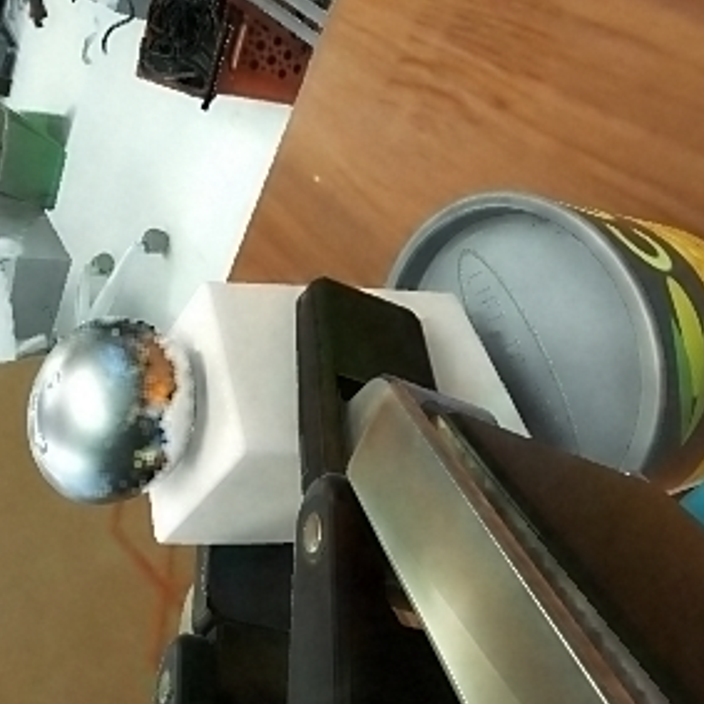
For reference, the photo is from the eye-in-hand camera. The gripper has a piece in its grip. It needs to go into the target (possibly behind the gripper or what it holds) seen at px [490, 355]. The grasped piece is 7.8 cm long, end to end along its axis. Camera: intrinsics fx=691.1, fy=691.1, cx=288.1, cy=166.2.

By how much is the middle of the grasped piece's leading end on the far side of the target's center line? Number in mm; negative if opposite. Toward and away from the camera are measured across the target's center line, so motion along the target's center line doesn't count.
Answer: 8.4
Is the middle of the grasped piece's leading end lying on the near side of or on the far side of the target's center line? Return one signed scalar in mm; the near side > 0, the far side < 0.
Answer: -8.4
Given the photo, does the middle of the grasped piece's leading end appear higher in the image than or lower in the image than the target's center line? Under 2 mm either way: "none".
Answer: lower
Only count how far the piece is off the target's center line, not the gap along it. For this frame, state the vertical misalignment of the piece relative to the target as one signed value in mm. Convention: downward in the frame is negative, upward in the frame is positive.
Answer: -10.6 mm
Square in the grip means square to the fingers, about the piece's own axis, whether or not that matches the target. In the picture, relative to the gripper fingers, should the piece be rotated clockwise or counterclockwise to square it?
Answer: It should be rotated counterclockwise.
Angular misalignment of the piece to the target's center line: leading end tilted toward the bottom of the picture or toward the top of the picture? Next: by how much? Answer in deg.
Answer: down, 6°
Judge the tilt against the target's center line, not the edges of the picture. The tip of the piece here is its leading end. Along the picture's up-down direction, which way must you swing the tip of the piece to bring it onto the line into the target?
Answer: Upward
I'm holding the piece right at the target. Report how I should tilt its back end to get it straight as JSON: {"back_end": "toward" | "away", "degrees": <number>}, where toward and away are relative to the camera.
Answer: {"back_end": "toward", "degrees": 3}
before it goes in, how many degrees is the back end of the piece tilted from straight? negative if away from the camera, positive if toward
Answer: -3°
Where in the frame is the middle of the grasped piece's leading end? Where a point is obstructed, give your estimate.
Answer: [439, 416]
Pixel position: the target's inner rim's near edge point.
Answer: [635, 338]
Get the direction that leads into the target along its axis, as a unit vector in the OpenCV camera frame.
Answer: [0.80, 0.13, 0.59]
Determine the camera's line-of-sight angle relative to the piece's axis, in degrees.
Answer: 45°
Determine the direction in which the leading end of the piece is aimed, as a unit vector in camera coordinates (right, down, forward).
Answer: [0.83, 0.21, 0.52]
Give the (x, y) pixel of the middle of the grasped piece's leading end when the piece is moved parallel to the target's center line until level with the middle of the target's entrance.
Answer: [466, 413]
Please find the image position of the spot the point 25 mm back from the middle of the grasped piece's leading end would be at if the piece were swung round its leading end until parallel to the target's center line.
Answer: [344, 428]
